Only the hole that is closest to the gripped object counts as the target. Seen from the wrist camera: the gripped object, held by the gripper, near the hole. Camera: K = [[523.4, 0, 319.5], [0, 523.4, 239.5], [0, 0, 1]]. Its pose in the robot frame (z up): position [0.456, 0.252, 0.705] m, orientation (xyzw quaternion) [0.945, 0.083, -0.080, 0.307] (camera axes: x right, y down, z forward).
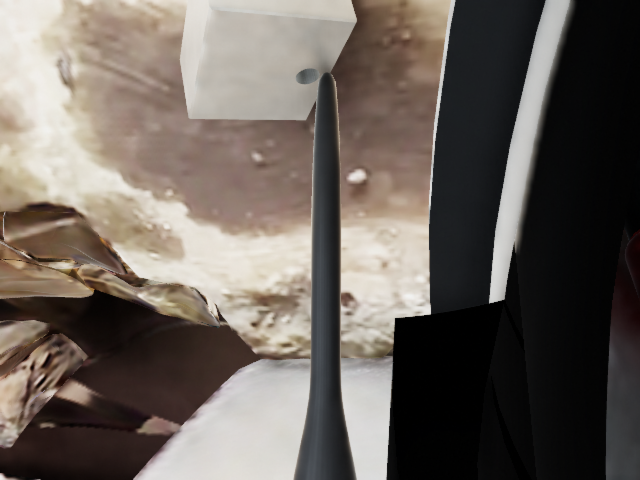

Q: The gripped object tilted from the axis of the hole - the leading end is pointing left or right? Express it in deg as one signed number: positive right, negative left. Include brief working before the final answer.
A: Leading end at (327, 76)
50 mm back along its center line: (326, 209)
If it were straight, that would be at (364, 220)
The difference has a component of 33.9 px left
At about 3.61 px/mm, that's 33.9 / 3.61 = 9.4 mm
Its back end leans asin(9.4 / 50) = 11° that way, so its leading end points right
=> 11
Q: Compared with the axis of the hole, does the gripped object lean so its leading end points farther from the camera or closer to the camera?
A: Farther
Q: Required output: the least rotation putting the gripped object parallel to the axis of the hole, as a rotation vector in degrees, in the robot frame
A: [9, 13, 3]
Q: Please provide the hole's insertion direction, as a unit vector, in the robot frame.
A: [-0.43, 0.52, -0.74]
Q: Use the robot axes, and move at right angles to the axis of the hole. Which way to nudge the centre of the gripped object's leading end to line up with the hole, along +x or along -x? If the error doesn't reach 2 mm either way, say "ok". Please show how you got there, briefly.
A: Move right ≈ -5.9 mm, along [0.90, 0.34, -0.28]
Move farther from the camera ≈ -1.4 mm, along [0.11, -0.78, -0.61]
x: -5.9 × 0.9 + -1.4 × 0.11 = -5.5 mm
=> -x
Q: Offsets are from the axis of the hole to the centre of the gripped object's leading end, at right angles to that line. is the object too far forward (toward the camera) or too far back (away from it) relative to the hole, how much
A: too far back, 1.4 mm
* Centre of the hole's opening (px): (307, 76)
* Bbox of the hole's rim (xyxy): [295, 68, 319, 84]
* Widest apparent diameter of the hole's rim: 25 px
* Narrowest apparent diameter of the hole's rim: 15 px
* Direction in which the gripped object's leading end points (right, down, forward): [0.01, -0.87, 0.49]
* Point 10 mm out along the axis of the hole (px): (314, 103)
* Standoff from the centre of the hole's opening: 0.9 mm
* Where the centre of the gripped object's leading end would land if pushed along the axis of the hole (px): (326, 74)
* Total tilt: 16°
